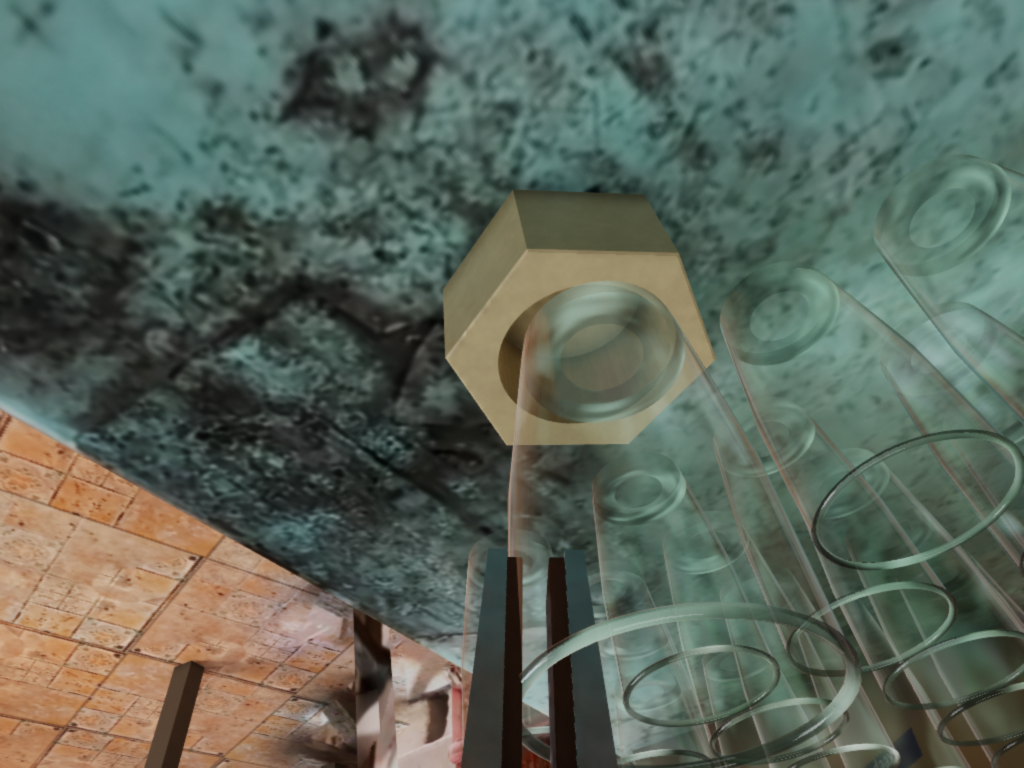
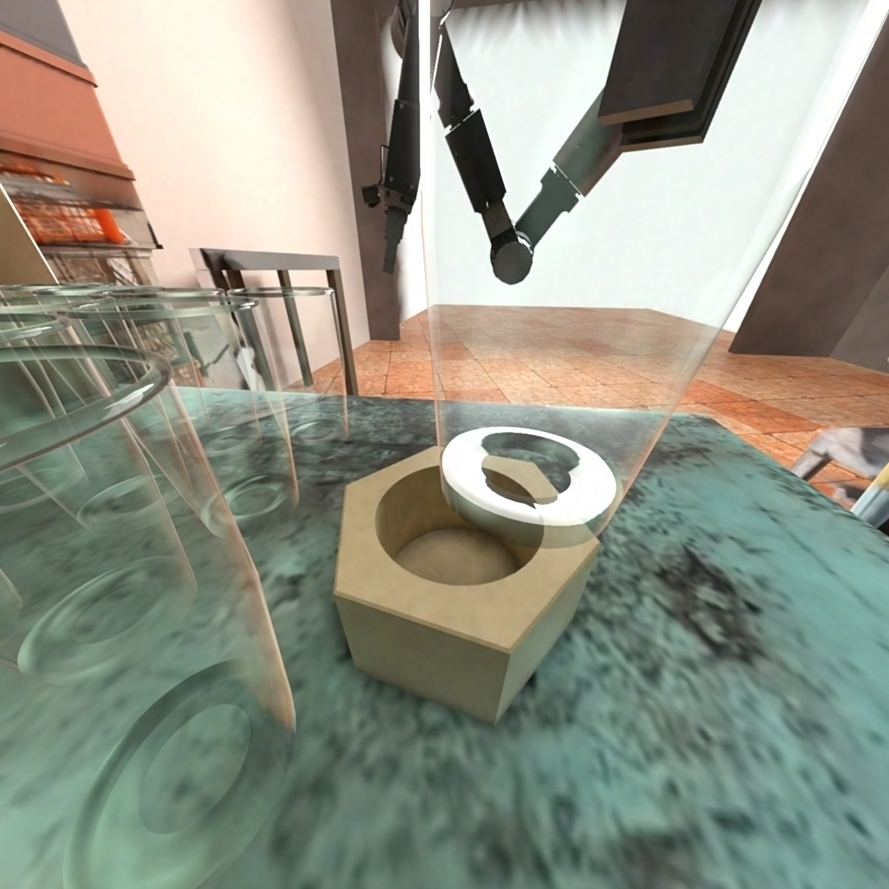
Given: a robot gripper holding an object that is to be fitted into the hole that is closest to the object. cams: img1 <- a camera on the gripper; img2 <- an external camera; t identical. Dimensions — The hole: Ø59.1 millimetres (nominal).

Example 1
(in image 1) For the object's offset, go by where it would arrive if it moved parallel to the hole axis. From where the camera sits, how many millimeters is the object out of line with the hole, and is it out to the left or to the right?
5.6 mm, to the right
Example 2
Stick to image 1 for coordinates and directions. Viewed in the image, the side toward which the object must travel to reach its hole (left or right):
Left
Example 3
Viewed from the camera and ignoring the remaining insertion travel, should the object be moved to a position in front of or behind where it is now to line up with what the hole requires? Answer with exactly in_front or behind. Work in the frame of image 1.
behind
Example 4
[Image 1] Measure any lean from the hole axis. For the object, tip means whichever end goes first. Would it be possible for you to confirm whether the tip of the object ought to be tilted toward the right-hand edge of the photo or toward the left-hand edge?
It ought to be tilted toward the left-hand edge.
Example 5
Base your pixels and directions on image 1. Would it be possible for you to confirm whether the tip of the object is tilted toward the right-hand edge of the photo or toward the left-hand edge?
It is tilted toward the right-hand edge.
